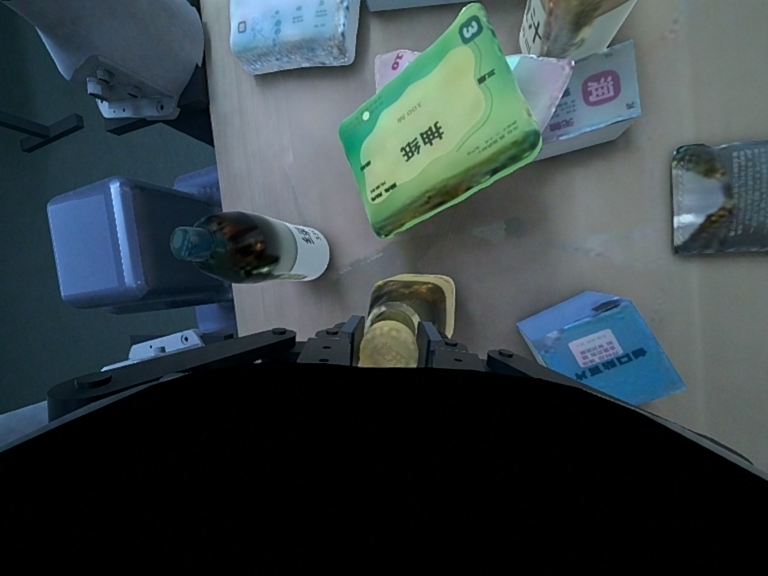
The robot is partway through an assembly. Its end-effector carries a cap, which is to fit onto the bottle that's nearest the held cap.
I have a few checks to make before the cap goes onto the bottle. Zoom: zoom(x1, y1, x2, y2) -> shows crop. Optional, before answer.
zoom(360, 280, 460, 380)
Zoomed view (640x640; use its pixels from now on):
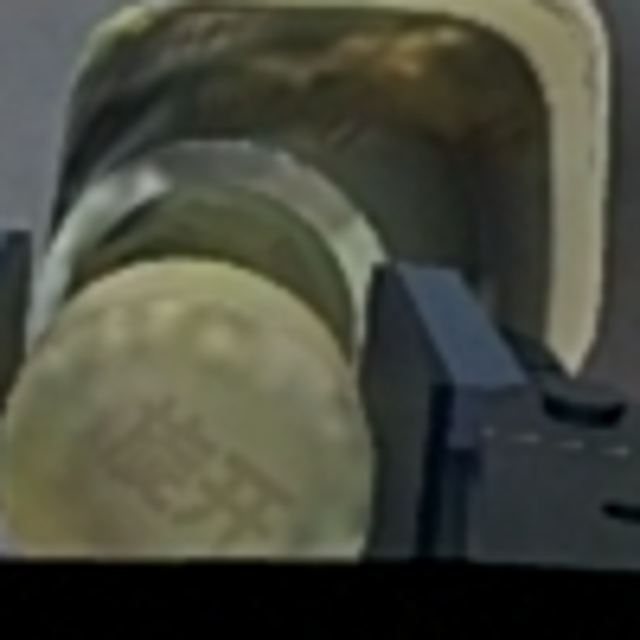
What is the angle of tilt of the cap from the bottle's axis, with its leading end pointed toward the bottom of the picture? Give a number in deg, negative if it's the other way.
-3
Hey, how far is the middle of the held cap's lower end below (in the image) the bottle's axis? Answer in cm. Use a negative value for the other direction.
0.4
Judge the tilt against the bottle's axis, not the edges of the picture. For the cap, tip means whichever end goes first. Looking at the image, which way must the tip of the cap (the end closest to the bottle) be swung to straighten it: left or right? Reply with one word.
right
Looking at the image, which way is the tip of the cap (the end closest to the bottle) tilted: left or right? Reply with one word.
left
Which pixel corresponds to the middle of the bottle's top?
(177, 356)
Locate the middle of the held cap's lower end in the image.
(185, 422)
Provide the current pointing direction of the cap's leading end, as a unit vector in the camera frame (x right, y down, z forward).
[0.06, -0.12, 0.99]
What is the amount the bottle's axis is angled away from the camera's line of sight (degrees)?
22
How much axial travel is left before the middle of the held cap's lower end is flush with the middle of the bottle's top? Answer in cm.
0.5 cm
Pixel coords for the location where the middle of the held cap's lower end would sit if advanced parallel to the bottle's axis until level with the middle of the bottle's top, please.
(200, 407)
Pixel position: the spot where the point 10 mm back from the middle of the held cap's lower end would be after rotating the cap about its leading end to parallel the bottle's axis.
(150, 457)
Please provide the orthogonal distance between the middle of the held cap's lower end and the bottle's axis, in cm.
0.5
